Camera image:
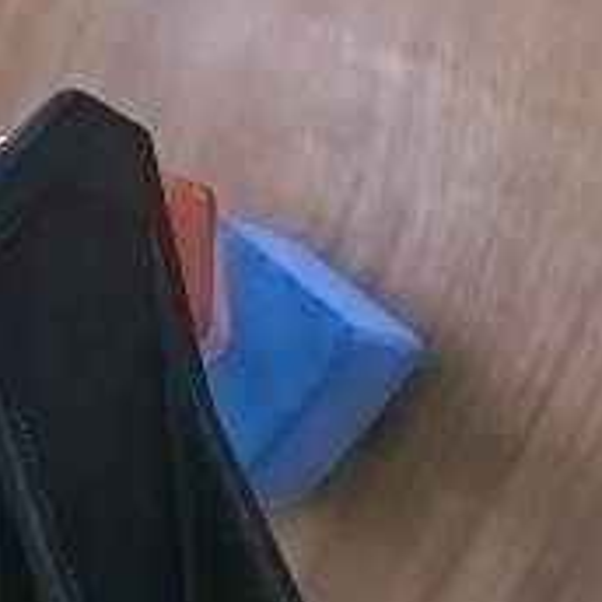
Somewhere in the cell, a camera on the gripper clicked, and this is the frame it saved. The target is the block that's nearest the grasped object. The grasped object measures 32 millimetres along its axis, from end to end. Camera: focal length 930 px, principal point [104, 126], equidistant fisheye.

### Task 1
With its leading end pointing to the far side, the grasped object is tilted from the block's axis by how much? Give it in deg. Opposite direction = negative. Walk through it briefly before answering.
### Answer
Leading end at [179, 322]
10 mm back along its center line: [129, 293]
If it were straight, that would be at [131, 313]
The difference has a component of 5.5 px to the far side
At about 7.67 px/mm, that's 5.5 / 7.67 = 0.7 mm
Its back end leans asin(0.7 / 10) = 4° that way, so its leading end points to the near side
=> -4

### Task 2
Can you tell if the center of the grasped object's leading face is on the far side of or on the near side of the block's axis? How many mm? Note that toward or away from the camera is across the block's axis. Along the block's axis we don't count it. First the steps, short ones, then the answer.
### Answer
Leading end at [179, 322], block at [205, 358]
Gap along the axis ≈ 11.1 mm
Pushed straight on, it lands at [225, 330]
Its miss has a component of 15.3 px to the near side
Scale that way ≈ 6.91 px/mm
Offset = 15.3 / 6.91 = 2.2 mm
=> near side, 2.2 mm

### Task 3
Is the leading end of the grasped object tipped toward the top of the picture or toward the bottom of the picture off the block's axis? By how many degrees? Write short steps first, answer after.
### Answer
Leading end at [179, 322]
10 mm back along its center line: [129, 293]
If it were straight, that would be at [131, 313]
The difference has a component of 19.4 px toward the top of the picture
At about 9.29 px/mm, that's 19.4 / 9.29 = 2.1 mm
Its back end leans asin(2.1 / 10) = 12° that way, so its leading end points toward the bottom of the picture
=> down, 12°

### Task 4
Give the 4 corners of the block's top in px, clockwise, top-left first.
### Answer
[201, 199], [359, 333], [207, 522], [74, 377]

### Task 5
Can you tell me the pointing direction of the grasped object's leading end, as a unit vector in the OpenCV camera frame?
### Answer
[0.59, 0.46, 0.66]

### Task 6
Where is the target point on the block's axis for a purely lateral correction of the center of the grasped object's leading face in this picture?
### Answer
[158, 353]
